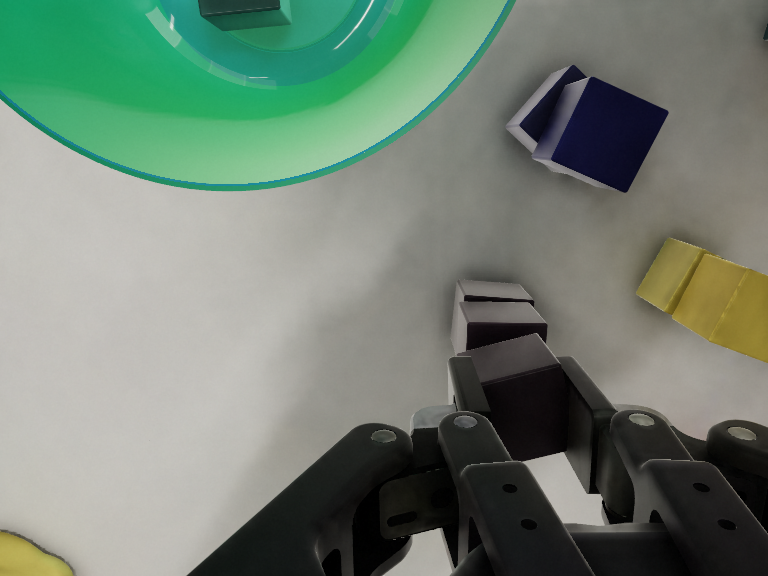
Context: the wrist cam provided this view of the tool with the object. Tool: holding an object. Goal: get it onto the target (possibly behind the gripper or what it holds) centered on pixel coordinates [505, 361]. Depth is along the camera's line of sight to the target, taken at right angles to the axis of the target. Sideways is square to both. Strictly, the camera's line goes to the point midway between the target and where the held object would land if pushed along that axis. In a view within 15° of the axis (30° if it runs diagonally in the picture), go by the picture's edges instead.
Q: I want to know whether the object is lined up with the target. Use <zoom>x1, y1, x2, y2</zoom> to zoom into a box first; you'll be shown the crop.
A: <zoom>440, 290, 600, 450</zoom>
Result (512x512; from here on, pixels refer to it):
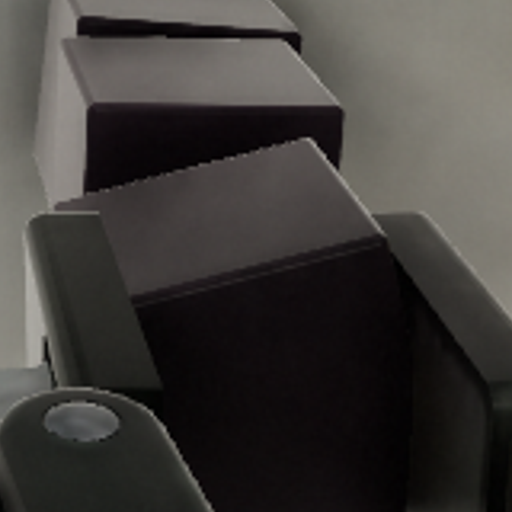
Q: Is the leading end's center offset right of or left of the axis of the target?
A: Left
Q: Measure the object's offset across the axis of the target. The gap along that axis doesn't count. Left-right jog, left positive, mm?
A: -2.8 mm
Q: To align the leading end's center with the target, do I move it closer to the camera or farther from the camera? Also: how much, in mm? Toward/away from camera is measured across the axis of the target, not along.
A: Closer, 1.9 mm
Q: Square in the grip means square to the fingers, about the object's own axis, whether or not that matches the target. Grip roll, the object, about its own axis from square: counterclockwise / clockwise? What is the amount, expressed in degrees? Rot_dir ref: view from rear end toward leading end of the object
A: Counterclockwise, 15 degrees
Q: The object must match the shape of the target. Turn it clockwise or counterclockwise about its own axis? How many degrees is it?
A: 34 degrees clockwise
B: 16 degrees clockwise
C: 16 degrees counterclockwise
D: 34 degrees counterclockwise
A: B
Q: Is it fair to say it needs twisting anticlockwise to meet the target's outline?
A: No
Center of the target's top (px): (210, 227)
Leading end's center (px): (208, 288)
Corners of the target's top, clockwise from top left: (87, 104), (349, 107), (328, 346), (76, 343)
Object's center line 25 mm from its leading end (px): (267, 409)
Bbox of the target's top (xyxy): [76, 104, 349, 346]
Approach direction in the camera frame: [0.01, -0.25, 0.97]
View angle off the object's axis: 26 degrees
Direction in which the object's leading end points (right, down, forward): [0.01, -0.24, 0.97]
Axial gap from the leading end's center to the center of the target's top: 8.2 mm
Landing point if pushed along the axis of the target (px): (192, 255)
